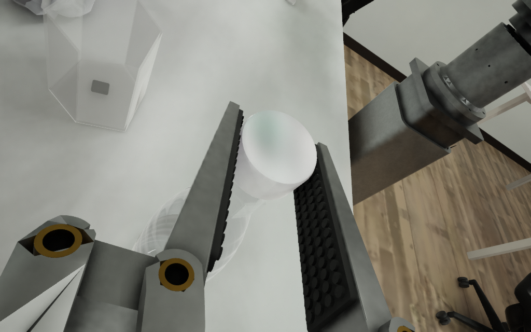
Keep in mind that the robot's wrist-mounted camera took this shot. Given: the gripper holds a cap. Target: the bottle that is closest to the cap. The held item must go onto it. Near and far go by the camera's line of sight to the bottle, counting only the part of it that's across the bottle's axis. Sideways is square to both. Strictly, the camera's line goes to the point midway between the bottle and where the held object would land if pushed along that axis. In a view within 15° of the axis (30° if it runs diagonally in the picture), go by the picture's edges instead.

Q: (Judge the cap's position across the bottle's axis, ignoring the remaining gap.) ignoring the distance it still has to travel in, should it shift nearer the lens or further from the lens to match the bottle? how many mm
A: nearer the lens, 1.7 mm

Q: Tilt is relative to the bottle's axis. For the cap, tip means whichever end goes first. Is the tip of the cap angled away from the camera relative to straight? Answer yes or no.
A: yes
